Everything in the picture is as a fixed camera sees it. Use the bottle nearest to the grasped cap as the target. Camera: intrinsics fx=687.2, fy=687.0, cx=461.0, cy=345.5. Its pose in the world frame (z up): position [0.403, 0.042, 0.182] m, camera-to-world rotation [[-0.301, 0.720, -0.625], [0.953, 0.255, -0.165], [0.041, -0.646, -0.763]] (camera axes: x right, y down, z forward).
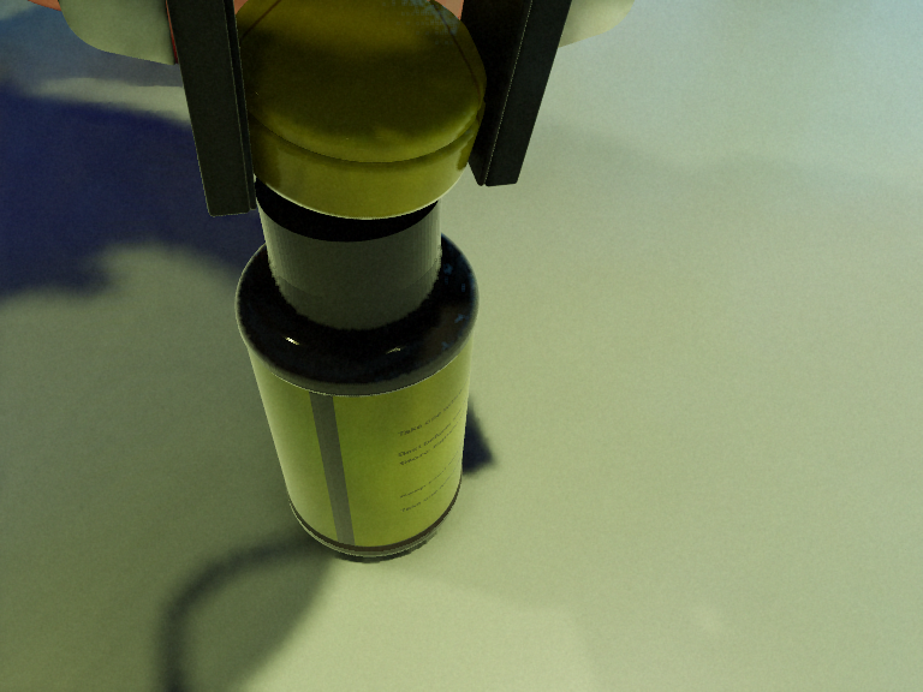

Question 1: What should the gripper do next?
Swing the grasped cap's rear end 7° left and 11° to the far side, pivoting on its lower end. Move the grasped cap 1.8 mm left and 3.1 mm to the near side. Then push it straight on.
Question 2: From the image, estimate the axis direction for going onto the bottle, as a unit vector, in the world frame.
[0.00, 0.00, -1.00]
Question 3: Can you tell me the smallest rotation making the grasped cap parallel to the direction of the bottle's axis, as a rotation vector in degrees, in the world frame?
[11, -7, 0]
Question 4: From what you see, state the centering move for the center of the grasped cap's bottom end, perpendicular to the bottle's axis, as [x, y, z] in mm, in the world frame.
[3.6, -0.2, 0.0]
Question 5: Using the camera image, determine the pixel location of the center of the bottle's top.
(349, 179)
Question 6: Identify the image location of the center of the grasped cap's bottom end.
(355, 128)
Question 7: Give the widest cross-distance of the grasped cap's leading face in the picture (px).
239
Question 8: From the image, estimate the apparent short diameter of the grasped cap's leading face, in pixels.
166
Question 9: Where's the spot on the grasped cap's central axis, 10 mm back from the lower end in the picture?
(359, 80)
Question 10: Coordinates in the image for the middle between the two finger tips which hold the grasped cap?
(358, 162)
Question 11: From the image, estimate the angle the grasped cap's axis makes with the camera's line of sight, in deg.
47
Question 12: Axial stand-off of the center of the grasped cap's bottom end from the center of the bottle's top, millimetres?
8.3 mm
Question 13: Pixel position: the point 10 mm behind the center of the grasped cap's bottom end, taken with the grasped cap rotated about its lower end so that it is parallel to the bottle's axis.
(350, 73)
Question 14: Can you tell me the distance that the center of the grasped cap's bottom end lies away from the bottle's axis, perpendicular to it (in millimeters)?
3.6
